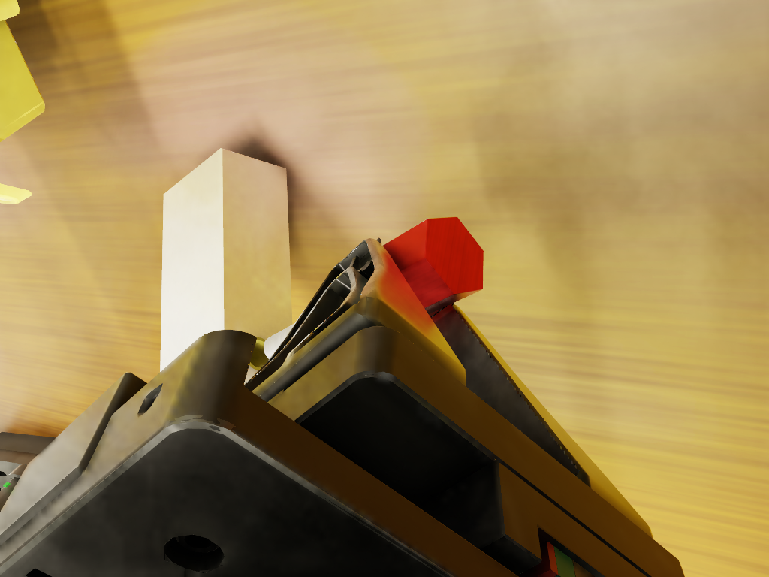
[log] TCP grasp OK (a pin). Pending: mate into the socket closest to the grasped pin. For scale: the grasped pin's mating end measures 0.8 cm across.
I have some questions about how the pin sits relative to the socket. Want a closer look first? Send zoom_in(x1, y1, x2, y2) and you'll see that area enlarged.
zoom_in(210, 310, 310, 410)
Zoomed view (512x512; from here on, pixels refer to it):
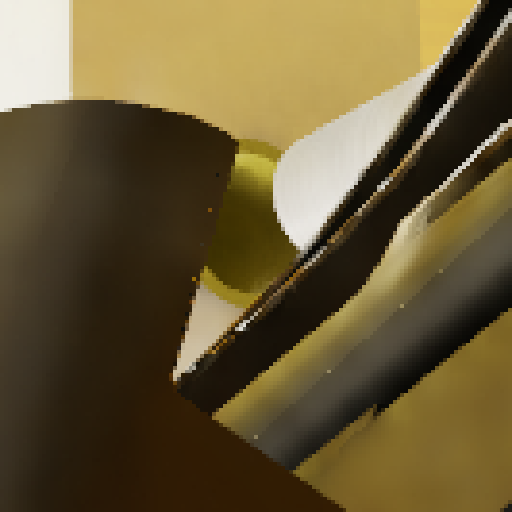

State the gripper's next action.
Tilt the pin's tail end 4° down in the image, pivoting on its leading end. Shift the pin 0.001 m up in the image and 0.001 m away from the camera. Then slide it straight in.
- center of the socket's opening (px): [250, 223]
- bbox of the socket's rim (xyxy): [188, 153, 311, 294]
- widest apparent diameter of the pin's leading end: 137 px
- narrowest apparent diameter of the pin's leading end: 112 px
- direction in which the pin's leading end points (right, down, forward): [-0.64, 0.34, 0.69]
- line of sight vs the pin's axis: 36°
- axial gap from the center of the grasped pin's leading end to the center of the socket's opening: 0.008 m
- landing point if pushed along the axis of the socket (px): [246, 235]
